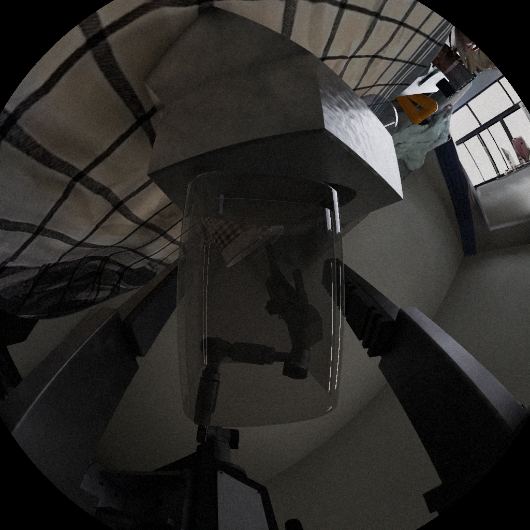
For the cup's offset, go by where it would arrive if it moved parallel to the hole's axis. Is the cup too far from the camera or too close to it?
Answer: Too close to the camera, by 7.7 mm.

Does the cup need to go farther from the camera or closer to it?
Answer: Farther from the camera, by 7.7 mm.

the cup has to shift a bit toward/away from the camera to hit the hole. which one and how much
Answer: away, 7.7 mm

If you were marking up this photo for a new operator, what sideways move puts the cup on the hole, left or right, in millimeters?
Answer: Right, 8.2 mm

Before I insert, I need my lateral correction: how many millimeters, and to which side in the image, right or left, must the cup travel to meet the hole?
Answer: 8.2 mm, right

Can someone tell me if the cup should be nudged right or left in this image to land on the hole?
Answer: It should be nudged right.

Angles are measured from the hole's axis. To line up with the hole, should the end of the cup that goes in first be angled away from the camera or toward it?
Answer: toward

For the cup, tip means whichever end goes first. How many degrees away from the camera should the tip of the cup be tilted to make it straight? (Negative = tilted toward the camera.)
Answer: -4°
